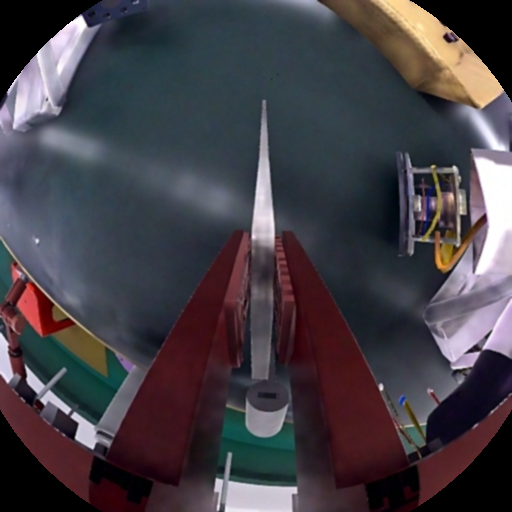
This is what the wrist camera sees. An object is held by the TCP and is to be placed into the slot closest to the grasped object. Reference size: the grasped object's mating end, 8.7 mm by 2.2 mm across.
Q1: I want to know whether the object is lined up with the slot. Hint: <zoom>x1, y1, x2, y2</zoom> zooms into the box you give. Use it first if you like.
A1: <zoom>210, 310, 310, 410</zoom>
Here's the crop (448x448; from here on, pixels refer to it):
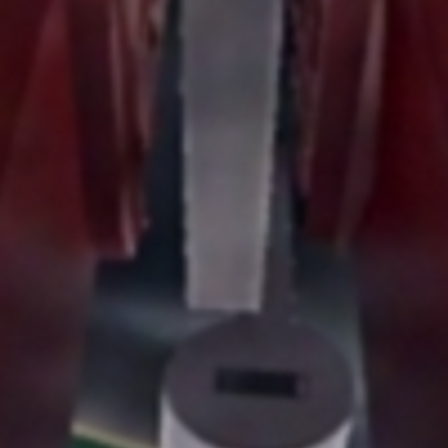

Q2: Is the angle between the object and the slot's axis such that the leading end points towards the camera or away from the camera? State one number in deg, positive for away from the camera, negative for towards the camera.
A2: 2

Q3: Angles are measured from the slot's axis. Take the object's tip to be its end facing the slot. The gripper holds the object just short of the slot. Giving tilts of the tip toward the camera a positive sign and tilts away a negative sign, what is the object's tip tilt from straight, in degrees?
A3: -2°

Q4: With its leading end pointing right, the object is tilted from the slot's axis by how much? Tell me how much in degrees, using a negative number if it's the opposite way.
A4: 2

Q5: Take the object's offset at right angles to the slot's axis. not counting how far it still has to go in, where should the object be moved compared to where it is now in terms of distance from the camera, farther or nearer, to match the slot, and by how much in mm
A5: nearer, 2.2 mm

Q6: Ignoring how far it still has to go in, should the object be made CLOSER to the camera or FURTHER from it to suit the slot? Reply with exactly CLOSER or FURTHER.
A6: CLOSER

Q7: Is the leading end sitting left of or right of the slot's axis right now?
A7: Left
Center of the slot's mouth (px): (261, 383)
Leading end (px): (223, 303)
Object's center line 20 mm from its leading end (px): (228, 184)
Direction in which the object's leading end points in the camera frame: [-0.02, 0.96, 0.28]
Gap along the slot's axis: 12.6 mm
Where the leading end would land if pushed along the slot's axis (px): (217, 365)
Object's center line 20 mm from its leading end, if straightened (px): (234, 181)
